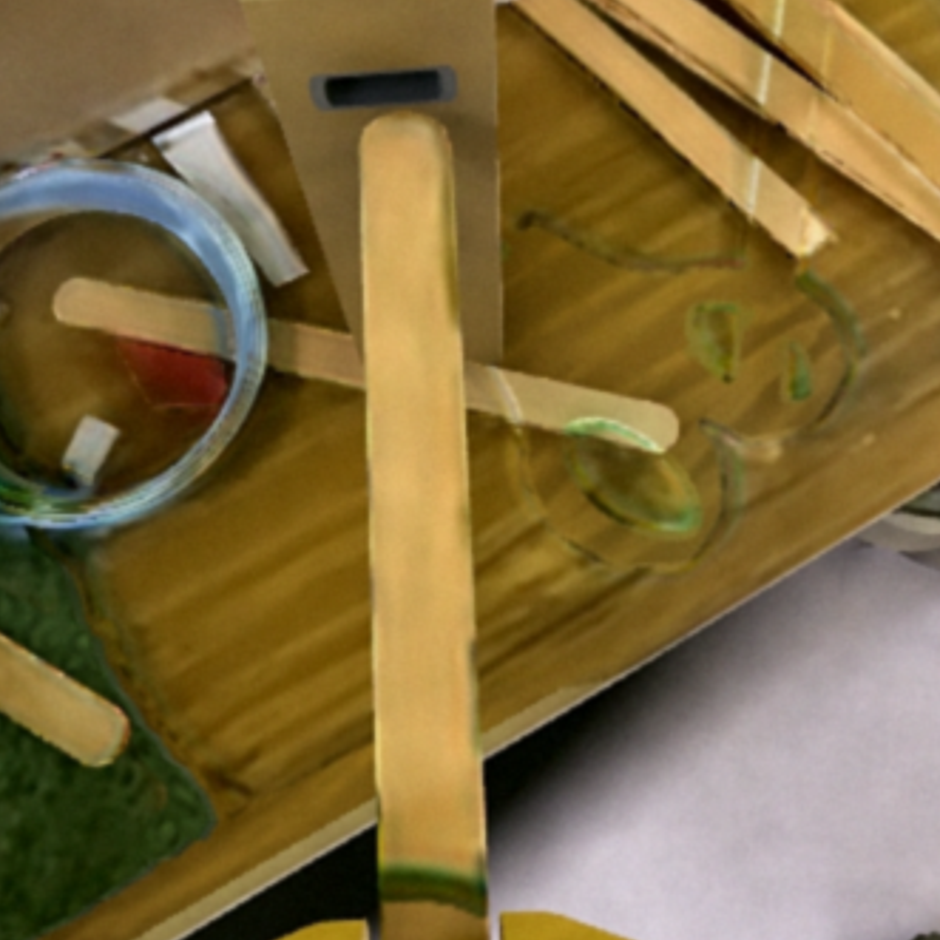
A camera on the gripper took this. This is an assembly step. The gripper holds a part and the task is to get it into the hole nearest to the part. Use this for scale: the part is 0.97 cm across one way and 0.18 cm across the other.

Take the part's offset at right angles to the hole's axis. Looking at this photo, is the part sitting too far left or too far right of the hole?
It's sitting too far right.
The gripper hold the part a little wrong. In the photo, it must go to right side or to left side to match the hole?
Left side
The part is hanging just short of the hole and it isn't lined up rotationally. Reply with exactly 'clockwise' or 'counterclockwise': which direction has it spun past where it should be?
clockwise
